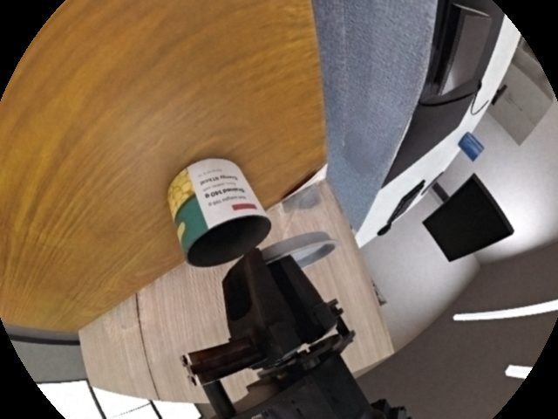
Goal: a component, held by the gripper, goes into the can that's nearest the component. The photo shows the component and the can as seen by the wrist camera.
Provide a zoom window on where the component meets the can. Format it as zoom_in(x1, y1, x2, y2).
zoom_in(120, 100, 350, 330)
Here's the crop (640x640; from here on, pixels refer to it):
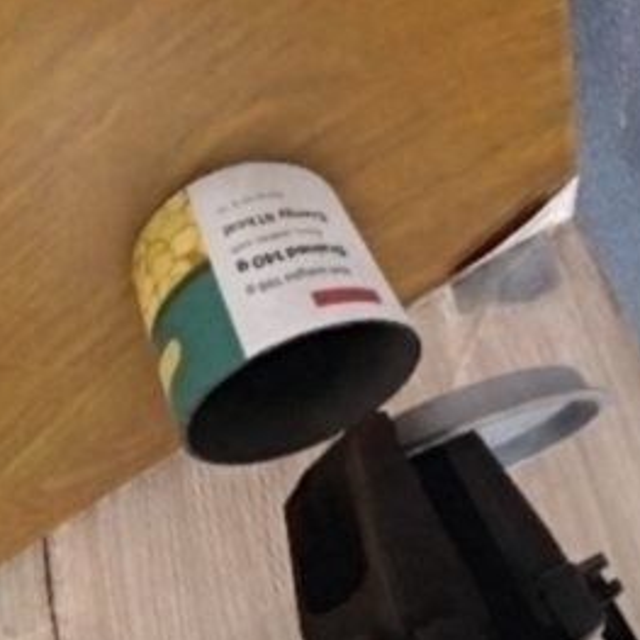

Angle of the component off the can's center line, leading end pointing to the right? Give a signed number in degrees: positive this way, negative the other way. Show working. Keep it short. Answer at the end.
Leading end at (462, 427)
10 mm back along its center line: (478, 467)
If it were straight, that would be at (484, 463)
The difference has a component of 7.3 px to the left
At about 4.43 px/mm, that's 7.3 / 4.43 = 1.6 mm
Its rear end leans asin(1.6 / 10) = 9° that way, so its leading end points to the right
Answer: 9

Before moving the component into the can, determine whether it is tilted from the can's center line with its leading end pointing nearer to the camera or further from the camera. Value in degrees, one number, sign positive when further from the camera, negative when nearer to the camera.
-2

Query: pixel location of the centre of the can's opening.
(306, 402)

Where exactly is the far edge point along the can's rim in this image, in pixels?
(335, 435)

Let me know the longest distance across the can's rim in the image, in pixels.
247

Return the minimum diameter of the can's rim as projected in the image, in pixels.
103

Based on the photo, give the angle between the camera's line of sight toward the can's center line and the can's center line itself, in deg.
66

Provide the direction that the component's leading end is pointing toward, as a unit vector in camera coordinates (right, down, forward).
[-0.33, -0.84, 0.43]

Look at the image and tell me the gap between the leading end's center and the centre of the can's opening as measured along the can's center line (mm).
24.9

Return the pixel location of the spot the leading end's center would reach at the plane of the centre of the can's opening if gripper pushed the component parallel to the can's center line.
(412, 341)

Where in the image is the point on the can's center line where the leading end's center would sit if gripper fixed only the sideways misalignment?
(349, 491)

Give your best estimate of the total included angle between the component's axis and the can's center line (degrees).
10
